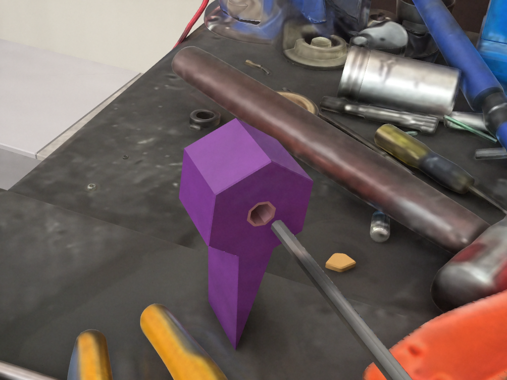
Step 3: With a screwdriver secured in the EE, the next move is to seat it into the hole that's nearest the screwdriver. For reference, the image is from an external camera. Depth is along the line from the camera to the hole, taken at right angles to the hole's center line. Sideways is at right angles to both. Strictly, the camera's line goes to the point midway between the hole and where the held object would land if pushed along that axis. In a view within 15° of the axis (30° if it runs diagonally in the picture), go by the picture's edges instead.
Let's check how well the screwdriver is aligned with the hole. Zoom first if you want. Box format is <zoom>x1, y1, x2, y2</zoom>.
<zoom>220, 180, 320, 280</zoom>
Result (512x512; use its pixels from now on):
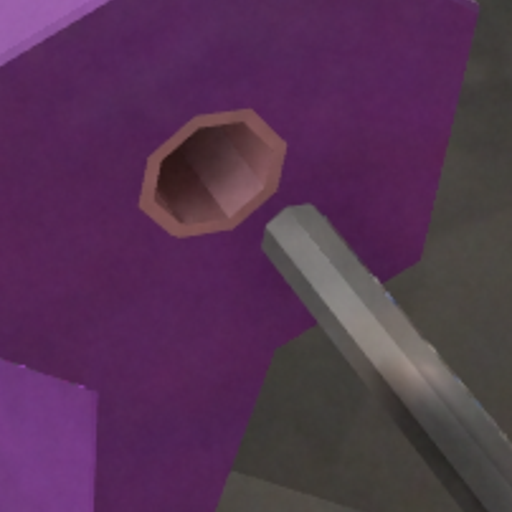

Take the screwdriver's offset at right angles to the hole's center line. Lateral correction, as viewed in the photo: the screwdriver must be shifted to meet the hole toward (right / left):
Left

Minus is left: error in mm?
2.2 mm

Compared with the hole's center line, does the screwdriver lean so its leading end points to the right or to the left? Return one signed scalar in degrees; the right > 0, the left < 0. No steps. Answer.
-2

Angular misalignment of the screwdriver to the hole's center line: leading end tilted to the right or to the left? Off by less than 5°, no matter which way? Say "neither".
neither
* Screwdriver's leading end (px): x=290, y=229
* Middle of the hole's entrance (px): x=213, y=174
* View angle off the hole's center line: 45°
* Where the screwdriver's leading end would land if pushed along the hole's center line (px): x=234, y=152
